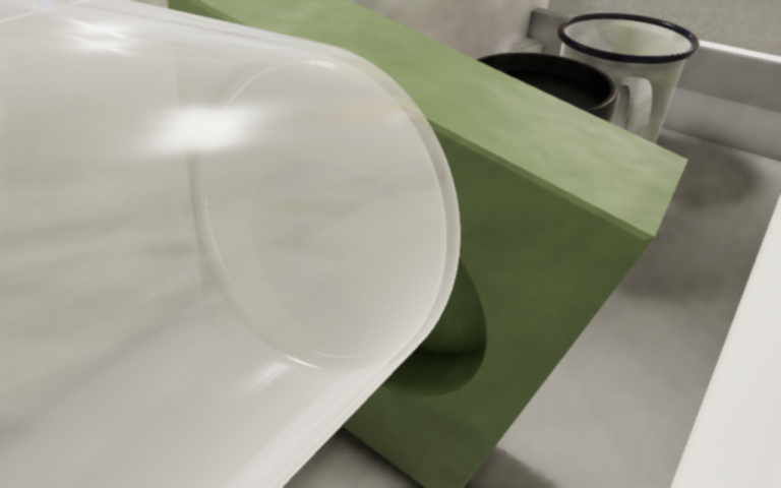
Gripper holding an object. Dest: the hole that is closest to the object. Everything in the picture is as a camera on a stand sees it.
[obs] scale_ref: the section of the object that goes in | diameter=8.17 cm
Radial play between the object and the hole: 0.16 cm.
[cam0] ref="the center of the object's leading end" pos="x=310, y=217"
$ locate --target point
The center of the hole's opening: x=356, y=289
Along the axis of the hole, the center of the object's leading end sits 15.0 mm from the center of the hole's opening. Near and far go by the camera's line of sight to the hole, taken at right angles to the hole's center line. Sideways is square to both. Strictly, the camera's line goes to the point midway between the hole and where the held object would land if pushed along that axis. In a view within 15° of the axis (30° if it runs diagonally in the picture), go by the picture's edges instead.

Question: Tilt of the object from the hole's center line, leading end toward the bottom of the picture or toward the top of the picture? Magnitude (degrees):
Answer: down, 12°
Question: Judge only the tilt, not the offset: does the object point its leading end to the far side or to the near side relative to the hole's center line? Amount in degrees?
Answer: far side, 16°
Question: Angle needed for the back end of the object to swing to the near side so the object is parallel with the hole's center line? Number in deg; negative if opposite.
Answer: -16
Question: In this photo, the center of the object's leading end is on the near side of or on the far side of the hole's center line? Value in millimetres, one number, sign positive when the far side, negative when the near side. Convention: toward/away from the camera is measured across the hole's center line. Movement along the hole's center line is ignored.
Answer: -28.1
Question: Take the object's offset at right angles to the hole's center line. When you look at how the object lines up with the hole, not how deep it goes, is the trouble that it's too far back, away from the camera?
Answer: No
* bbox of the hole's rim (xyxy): [250, 160, 485, 395]
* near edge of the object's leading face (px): x=427, y=115
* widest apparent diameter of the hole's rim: 288 px
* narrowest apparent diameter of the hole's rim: 166 px
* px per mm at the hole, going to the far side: 1.9
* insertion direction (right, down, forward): [0.54, -0.53, 0.65]
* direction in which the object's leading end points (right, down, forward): [0.51, -0.24, 0.83]
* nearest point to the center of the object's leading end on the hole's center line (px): x=325, y=321
